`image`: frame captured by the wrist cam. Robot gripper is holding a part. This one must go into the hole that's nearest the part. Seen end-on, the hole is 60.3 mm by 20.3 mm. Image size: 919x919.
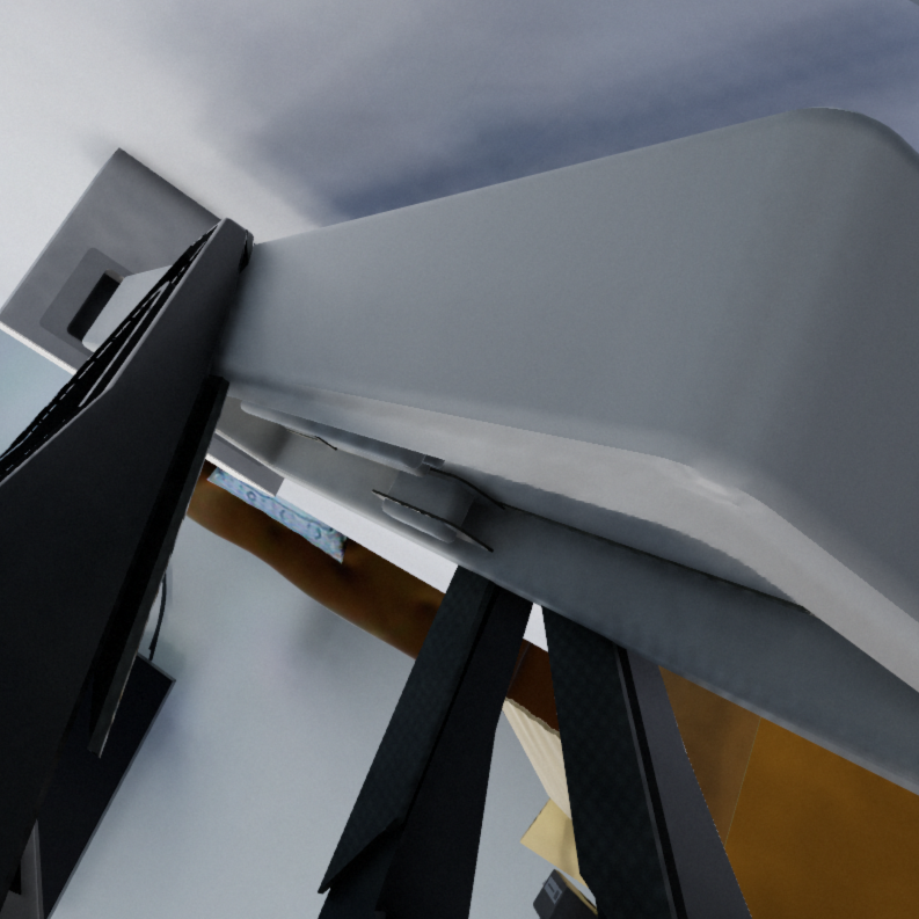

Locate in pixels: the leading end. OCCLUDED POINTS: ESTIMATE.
x=205, y=378
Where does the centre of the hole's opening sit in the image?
x=178, y=358
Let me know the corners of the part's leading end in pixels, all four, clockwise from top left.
x=126, y=275, x=320, y=409, x=282, y=477, x=79, y=343
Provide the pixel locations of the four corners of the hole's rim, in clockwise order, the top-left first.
x=108, y=266, x=282, y=384, x=246, y=448, x=64, y=330
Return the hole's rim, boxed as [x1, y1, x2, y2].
[64, 266, 282, 448]
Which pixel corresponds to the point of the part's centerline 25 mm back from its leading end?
x=240, y=387
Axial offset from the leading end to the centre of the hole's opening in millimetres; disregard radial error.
Can't tell exactly from nearly end-on: probably 17 to 41 mm. A look from the side would settle it.
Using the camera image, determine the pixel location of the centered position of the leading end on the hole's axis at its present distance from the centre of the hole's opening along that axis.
x=219, y=362
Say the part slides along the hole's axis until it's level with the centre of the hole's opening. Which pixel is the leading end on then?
x=166, y=372
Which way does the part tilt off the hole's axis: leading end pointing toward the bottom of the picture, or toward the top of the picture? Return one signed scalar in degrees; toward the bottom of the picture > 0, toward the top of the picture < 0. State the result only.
-1.5
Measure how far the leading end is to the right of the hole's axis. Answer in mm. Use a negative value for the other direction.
-3.3
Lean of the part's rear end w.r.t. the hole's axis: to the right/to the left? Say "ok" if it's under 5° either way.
ok
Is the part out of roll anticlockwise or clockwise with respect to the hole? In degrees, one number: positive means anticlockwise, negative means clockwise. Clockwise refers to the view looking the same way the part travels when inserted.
-0.6
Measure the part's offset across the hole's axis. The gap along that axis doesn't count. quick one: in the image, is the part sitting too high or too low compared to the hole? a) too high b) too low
b
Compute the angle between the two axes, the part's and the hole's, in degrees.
1.6
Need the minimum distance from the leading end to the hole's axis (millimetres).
4.9
